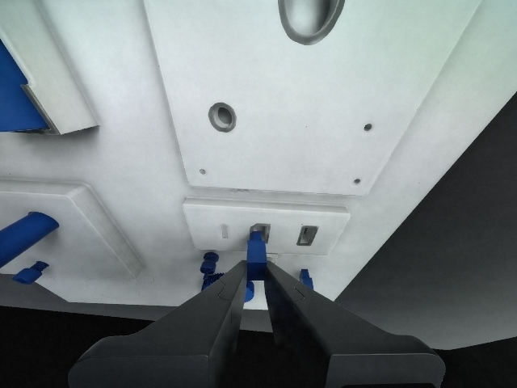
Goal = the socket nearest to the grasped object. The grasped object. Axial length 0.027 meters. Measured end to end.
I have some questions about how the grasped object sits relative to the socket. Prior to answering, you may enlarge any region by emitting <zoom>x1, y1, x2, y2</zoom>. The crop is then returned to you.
<zoom>210, 210, 310, 310</zoom>
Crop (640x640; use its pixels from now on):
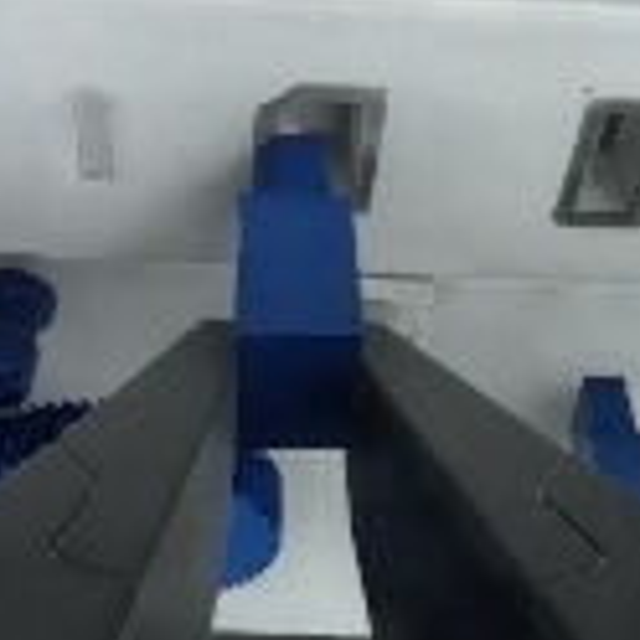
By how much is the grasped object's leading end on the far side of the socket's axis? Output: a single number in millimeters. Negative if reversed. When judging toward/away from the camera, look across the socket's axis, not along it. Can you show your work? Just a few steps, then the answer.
Leading end at (287, 182), socket at (316, 152)
Gap along the axis ≈ 1.5 mm
Pushed straight in, it lands at (288, 172)
Its miss has a component of 20.5 px farther from the camera
Scale that way ≈ 5.34 px/mm
Offset = 20.5 / 5.34 = 3.8 mm
Answer: +3.8
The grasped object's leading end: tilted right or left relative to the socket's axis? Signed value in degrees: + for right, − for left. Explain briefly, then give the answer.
Leading end at (287, 182)
20 mm back along its center line: (291, 334)
If it were straight, that would be at (282, 337)
The difference has a component of 9.8 px right
At about 9.49 px/mm, that's 9.8 / 9.49 = 1.0 mm
Its tail end leans asin(1.0 / 20) = 3° that way, so its leading end points left
Answer: -3
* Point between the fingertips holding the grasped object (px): (300, 349)
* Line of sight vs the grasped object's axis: 50°
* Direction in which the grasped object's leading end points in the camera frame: [-0.04, -0.55, 0.83]
